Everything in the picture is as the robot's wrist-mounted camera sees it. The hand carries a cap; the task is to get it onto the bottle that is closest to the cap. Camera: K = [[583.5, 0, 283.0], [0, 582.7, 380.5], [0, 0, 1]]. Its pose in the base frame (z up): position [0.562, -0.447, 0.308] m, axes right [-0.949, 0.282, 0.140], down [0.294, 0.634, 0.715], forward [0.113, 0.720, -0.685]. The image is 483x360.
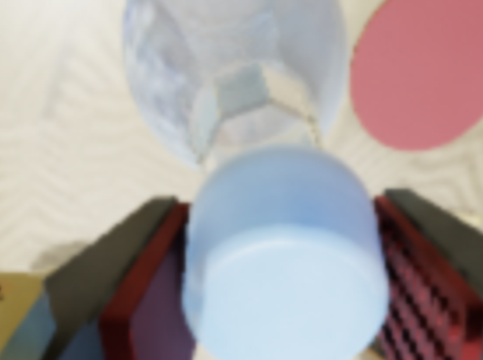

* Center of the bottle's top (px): (264, 165)
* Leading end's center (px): (282, 226)
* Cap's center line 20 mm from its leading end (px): (286, 306)
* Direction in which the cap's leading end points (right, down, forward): [-0.04, -0.77, 0.63]
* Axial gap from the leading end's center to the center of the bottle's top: 0.0226 m
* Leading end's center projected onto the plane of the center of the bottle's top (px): (266, 166)
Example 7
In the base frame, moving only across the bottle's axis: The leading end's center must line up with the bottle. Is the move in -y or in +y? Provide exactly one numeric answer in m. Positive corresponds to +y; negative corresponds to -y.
-0.0002
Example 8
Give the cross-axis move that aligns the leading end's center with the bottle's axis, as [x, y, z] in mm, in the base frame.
[0.3, -0.2, 0.0]
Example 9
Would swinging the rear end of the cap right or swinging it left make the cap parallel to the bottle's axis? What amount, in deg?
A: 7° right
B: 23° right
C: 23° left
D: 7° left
A
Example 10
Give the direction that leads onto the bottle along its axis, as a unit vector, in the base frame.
[0.00, 0.00, -1.00]
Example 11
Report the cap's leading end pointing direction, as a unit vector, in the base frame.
[-0.12, -0.04, -0.99]
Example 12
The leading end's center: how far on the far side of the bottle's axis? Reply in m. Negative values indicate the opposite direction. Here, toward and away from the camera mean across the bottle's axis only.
+0.0002
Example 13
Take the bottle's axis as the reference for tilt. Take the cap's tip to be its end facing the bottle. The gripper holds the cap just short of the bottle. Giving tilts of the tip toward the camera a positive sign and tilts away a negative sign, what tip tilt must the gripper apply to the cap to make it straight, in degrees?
-3°
